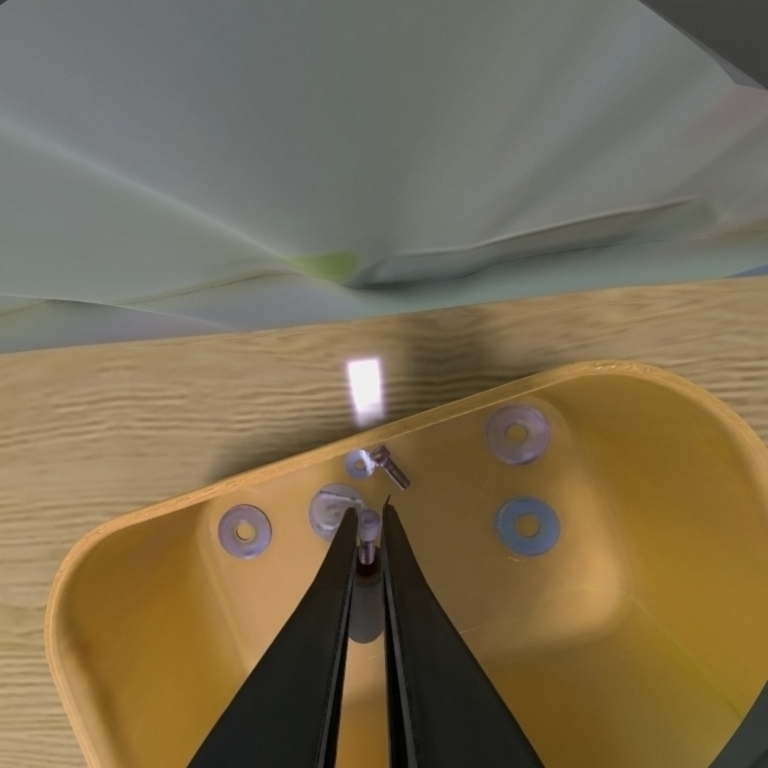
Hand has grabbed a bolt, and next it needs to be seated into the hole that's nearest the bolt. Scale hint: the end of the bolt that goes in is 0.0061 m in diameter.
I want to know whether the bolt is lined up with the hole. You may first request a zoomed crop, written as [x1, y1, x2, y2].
[320, 480, 430, 590]
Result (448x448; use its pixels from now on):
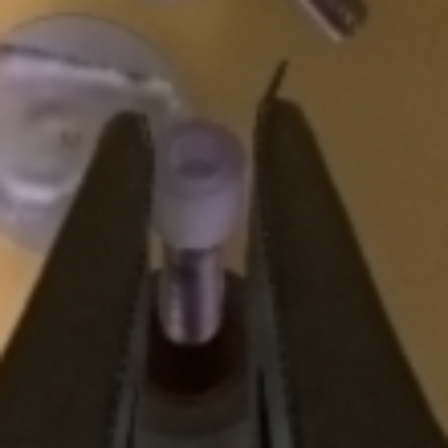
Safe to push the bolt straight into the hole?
Not yet. Swing the bolt's back end 8 degrees away from the camera, pivoting on its leading end. Then push it straight in.
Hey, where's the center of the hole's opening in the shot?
[188, 342]
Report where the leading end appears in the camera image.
[190, 316]
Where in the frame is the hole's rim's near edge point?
[186, 396]
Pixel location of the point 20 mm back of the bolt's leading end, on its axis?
[196, 174]
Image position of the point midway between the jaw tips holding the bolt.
[203, 149]
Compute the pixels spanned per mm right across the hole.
9.7
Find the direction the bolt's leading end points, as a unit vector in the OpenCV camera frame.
[-0.05, 0.93, 0.36]
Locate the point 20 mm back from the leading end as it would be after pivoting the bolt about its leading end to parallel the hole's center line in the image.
[196, 152]
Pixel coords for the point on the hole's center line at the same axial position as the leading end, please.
[189, 316]
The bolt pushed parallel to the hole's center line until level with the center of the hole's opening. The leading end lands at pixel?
[189, 342]
